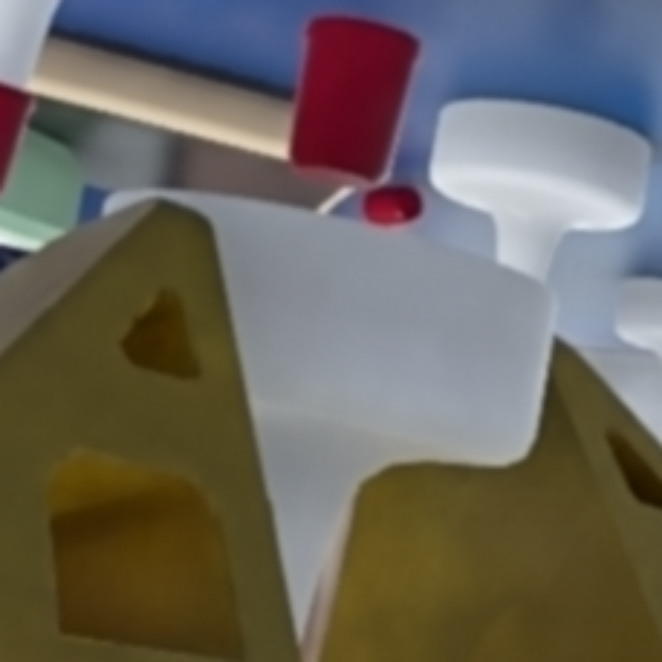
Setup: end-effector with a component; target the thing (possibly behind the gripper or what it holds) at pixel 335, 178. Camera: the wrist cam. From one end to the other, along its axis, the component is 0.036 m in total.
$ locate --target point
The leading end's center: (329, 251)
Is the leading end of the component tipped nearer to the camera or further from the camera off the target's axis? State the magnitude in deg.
0°

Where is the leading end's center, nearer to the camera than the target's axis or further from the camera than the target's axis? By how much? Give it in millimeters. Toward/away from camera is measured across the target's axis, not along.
4 mm further

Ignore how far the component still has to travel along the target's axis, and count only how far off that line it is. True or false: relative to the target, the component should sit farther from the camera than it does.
False
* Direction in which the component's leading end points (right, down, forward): [0.22, -0.92, 0.32]
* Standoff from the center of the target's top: 4 mm
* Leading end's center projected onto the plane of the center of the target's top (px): (342, 189)
